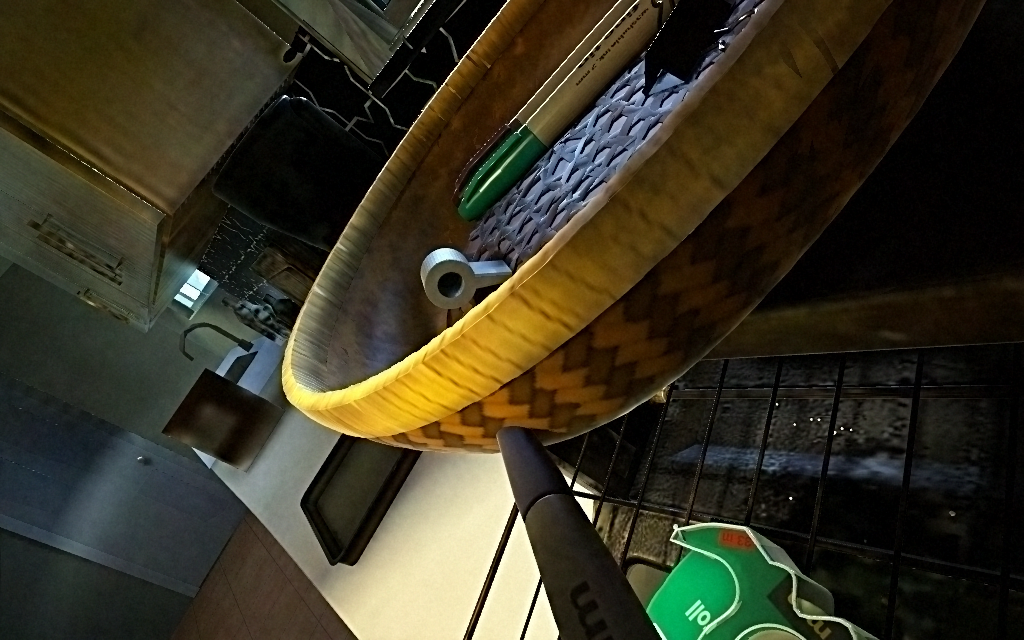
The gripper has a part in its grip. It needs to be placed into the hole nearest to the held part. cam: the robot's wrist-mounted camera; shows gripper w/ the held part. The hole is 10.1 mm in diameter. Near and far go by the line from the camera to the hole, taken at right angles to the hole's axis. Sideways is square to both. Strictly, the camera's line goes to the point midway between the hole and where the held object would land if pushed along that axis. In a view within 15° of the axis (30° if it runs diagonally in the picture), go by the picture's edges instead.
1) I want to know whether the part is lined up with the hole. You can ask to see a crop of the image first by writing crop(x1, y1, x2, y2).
crop(320, 160, 740, 580)
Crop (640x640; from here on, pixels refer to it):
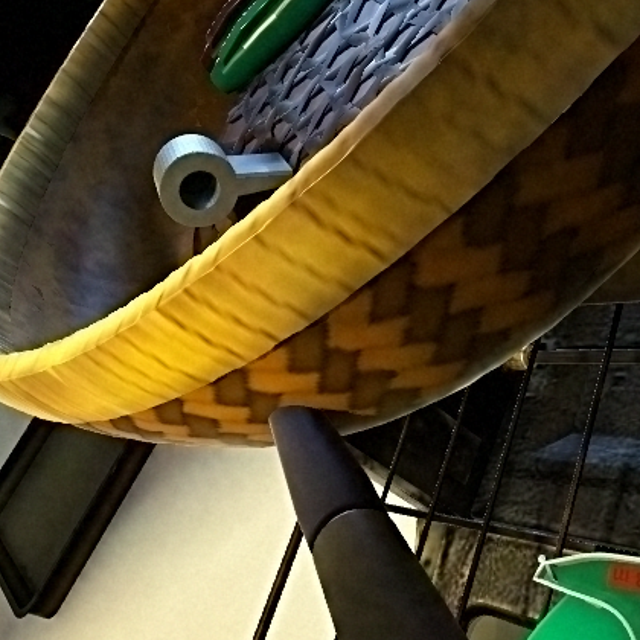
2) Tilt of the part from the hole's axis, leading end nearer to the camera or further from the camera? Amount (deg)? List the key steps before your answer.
If it were straight, the part would be seen about 35° from end-on
It's seen about 37° from end-on
Its tail end leans 37 - 35 = 2° further from the camera, so its leading end points nearer to the camera
Answer: Nearer, 2°
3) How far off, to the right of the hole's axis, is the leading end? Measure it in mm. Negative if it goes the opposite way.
-0.5
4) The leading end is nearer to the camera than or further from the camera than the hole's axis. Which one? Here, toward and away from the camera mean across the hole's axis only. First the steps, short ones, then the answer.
Leading end at (293, 412), hole at (199, 190)
Gap along the axis ≈ 106.2 mm
Pushed straight in, it lands at (191, 177)
Its miss has a component of 15.6 px nearer to the camera
Scale that way ≈ 3.91 px/mm
Offset = 15.6 / 3.91 = 4.0 mm
Answer: Nearer
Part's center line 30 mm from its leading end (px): (369, 574)
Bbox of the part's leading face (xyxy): [267, 389, 319, 435]
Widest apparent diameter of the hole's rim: 41 px
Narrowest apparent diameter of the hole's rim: 39 px
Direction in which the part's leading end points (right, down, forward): [-0.26, -0.39, 0.88]
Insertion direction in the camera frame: [-0.23, -0.36, 0.90]
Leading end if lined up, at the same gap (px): (306, 433)
